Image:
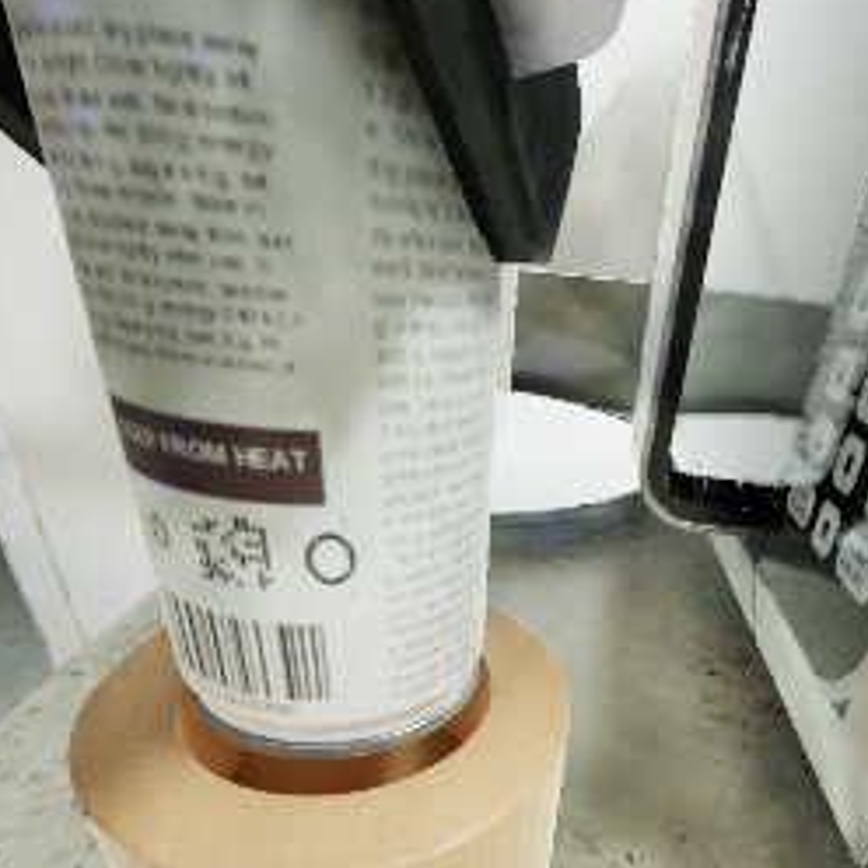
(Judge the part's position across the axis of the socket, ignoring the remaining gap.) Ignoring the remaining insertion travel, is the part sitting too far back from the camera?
Yes.
